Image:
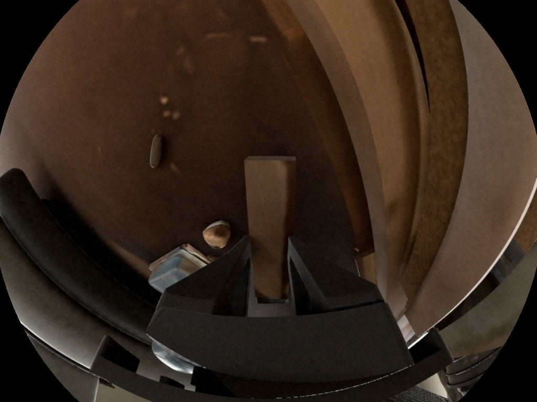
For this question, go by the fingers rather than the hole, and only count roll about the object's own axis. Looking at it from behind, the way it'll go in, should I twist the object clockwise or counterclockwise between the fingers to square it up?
counterclockwise

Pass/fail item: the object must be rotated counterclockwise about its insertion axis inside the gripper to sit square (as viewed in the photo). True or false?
True

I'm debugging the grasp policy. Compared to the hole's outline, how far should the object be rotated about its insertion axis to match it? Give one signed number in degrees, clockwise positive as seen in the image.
-8°

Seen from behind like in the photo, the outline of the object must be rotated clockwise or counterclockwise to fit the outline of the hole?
counterclockwise

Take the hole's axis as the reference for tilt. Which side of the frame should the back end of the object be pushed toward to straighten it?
Right

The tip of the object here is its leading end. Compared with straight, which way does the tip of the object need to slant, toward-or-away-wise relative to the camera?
Away from the camera
